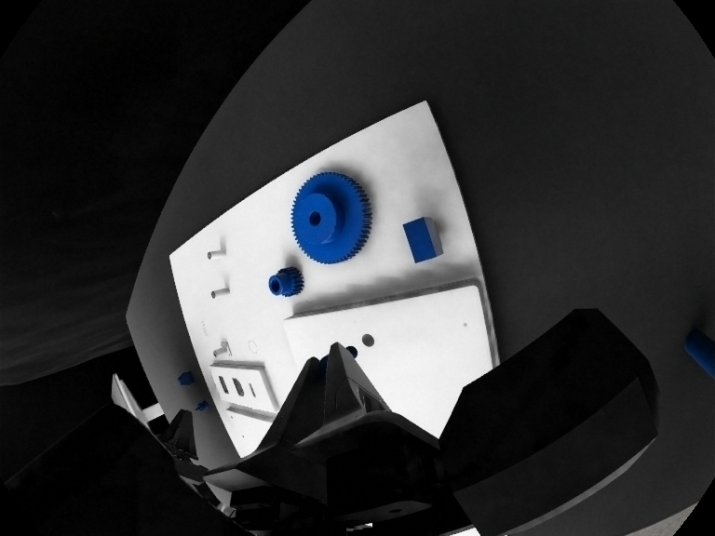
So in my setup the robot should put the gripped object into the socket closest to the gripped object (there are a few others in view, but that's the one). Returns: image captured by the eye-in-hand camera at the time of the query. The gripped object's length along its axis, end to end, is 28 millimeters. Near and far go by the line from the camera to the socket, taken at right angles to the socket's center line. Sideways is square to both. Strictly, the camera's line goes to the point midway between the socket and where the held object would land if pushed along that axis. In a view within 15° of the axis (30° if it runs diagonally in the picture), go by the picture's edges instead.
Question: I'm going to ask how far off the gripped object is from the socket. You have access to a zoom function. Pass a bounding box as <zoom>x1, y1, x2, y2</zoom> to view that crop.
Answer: <zoom>280, 300, 380, 400</zoom>
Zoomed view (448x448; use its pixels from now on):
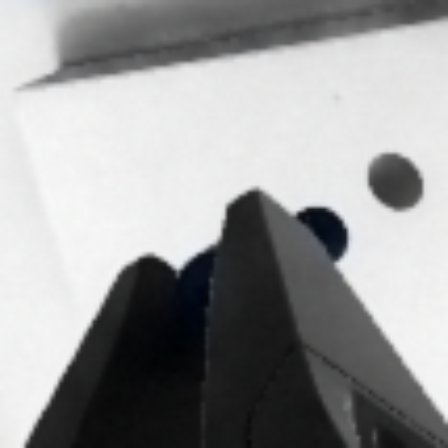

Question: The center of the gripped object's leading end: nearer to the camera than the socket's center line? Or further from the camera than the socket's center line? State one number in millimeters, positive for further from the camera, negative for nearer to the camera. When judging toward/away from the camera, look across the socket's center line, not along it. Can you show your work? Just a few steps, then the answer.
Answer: Leading end at (319, 235), socket at (394, 181)
Gap along the axis ≈ 23.9 mm
Pushed straight in, it lands at (407, 170)
Its miss has a component of 16.9 px nearer to the camera
Scale that way ≈ 5.6 px/mm
Offset = 16.9 / 5.6 = 3.0 mm
=> -3.0

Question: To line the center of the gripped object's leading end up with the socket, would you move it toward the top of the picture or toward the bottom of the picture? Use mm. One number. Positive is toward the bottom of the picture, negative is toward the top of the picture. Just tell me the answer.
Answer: +0.2
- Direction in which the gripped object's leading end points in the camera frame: [0.34, -0.01, 0.94]
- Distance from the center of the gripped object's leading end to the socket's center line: 3.0 mm
